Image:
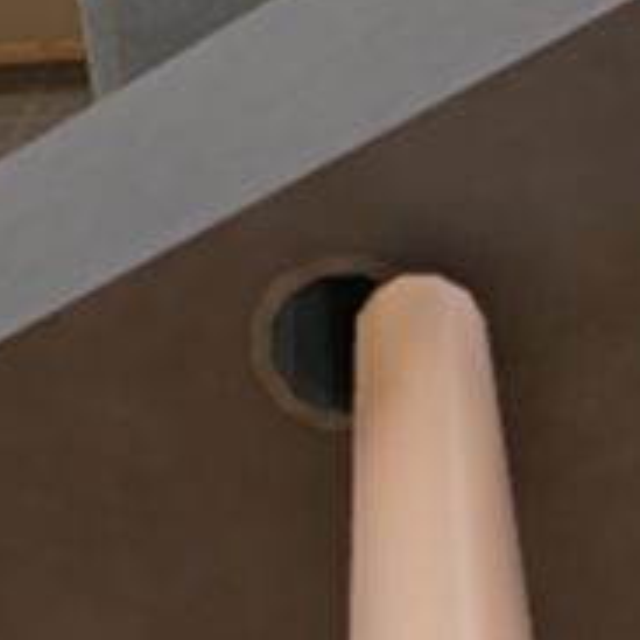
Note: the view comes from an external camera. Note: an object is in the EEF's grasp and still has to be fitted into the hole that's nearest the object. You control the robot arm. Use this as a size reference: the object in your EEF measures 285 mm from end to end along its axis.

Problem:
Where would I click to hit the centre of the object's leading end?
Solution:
(420, 332)
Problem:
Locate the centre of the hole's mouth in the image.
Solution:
(346, 346)
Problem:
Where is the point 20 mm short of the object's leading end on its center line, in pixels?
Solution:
(428, 504)
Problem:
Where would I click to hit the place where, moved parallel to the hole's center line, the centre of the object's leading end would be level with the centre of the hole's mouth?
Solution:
(417, 311)
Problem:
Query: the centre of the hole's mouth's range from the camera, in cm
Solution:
9.5 cm
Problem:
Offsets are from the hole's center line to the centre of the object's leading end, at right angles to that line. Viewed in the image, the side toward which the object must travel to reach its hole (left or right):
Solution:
Left
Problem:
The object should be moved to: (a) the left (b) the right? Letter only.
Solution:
a
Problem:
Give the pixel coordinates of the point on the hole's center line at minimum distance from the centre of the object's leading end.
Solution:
(347, 368)
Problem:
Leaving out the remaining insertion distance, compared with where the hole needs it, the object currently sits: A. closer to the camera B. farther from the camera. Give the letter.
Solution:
A
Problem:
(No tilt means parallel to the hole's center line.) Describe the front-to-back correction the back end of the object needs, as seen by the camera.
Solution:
Leaning away from the camera
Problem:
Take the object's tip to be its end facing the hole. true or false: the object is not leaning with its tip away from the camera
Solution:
false
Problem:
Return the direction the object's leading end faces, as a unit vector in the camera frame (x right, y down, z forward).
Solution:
[0.09, -0.49, 0.87]
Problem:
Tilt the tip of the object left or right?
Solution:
Left
